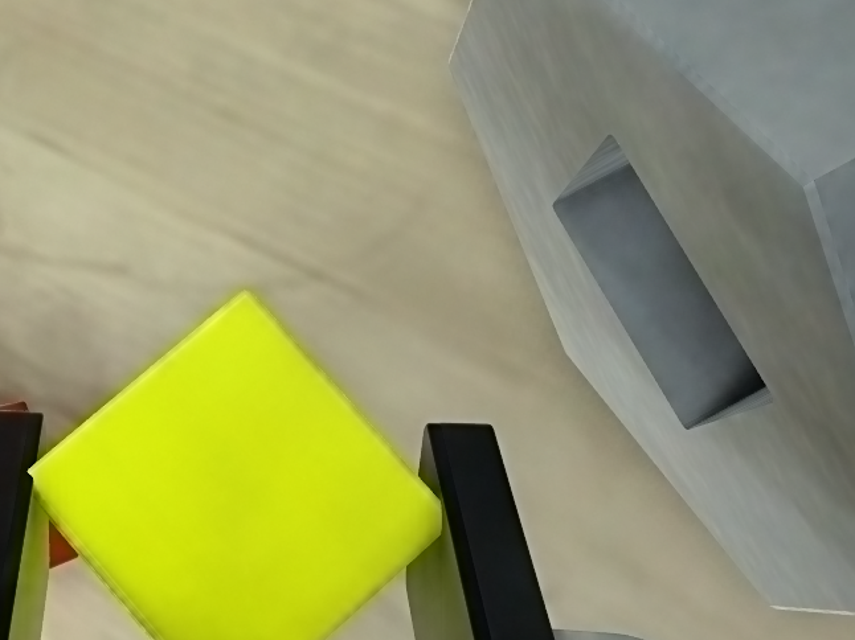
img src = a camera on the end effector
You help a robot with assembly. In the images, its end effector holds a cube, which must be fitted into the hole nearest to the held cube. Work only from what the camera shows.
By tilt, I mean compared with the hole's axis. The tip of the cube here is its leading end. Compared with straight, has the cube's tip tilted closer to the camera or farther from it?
Farther from the camera.

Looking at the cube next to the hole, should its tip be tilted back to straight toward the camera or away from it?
Its tip should be tilted back toward the camera.

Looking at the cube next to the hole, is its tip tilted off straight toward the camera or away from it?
Its tip is tilted off away from the camera.

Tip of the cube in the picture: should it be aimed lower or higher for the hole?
lower

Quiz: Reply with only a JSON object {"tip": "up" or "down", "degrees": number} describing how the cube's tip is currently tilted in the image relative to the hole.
{"tip": "up", "degrees": 12}

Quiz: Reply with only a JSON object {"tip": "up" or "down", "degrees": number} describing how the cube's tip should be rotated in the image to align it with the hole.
{"tip": "down", "degrees": 12}

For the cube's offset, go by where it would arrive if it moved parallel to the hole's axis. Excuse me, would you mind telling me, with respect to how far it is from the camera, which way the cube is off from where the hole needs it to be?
Too near the camera

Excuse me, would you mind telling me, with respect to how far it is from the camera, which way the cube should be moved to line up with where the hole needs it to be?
Farther from the camera

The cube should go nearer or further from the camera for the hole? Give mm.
Further, 3 mm.

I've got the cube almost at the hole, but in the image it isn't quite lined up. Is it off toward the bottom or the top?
top

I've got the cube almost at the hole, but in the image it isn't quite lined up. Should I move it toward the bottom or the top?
bottom
